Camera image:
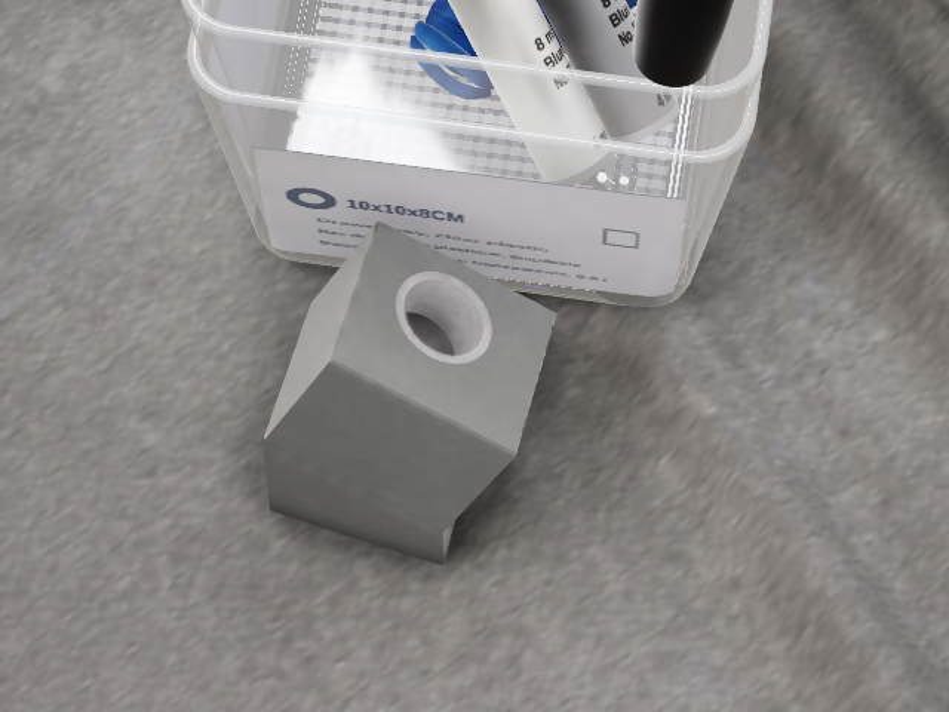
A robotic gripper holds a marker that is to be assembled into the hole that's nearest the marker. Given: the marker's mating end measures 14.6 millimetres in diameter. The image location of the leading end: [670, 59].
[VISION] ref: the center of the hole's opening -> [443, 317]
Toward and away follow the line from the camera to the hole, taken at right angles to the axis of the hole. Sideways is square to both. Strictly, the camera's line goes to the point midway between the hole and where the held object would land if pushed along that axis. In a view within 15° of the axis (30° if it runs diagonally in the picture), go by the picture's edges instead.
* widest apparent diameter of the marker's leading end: 80 px
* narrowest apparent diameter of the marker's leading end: 62 px
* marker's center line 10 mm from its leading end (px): [679, 21]
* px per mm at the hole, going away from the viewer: 4.2
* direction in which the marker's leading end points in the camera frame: [-0.10, 0.55, 0.83]
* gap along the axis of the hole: 80.6 mm
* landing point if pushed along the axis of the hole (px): [456, 307]
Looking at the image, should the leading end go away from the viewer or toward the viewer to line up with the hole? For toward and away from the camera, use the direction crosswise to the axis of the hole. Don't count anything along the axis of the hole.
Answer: toward
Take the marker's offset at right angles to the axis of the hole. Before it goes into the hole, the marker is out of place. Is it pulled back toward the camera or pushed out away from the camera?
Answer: Pushed out
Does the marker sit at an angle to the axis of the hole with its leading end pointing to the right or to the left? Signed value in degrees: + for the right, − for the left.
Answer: 17
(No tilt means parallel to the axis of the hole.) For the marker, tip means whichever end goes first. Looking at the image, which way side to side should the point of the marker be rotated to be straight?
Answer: Left
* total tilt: 20 degrees
